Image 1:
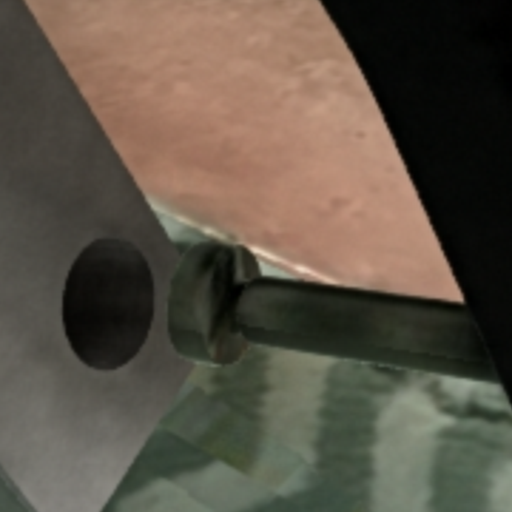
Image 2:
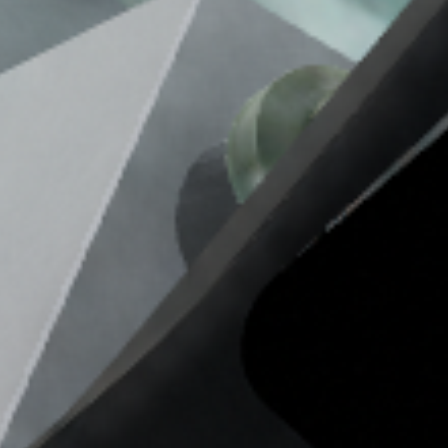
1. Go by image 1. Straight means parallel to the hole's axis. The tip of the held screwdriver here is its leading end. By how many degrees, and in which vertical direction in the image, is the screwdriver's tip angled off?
3° up

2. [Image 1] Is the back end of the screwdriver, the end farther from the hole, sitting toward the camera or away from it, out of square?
Away from it

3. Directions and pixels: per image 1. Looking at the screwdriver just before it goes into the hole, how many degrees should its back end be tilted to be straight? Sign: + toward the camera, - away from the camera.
+9°

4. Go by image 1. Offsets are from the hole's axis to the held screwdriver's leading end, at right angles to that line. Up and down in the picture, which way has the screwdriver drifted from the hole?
Up

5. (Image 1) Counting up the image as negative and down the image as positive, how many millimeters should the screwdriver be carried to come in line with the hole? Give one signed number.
+0.9 mm

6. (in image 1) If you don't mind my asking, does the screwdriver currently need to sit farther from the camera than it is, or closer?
closer
